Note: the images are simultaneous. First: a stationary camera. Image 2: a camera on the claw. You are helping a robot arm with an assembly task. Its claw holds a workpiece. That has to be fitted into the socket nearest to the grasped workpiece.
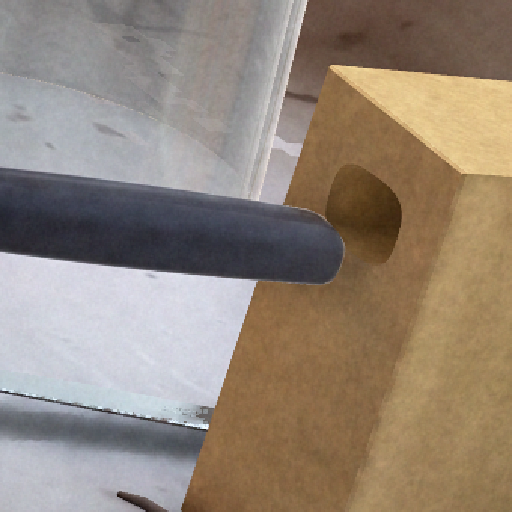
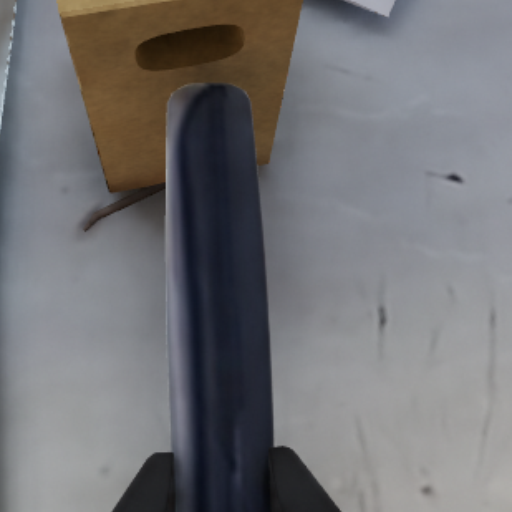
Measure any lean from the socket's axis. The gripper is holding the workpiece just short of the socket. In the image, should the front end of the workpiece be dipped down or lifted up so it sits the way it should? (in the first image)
up
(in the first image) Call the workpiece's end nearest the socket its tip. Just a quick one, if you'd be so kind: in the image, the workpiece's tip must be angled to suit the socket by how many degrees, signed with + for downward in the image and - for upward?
-3°
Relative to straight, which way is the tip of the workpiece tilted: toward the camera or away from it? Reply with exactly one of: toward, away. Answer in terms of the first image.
toward
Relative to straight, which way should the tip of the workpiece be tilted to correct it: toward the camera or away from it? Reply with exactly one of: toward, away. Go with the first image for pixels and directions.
away
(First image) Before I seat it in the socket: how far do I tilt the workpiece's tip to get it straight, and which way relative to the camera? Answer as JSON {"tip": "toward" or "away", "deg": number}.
{"tip": "away", "deg": 10}
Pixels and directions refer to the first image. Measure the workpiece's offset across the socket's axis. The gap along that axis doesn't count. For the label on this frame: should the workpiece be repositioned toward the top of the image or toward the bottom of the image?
Top
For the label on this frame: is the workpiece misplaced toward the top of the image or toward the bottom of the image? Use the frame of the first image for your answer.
Bottom
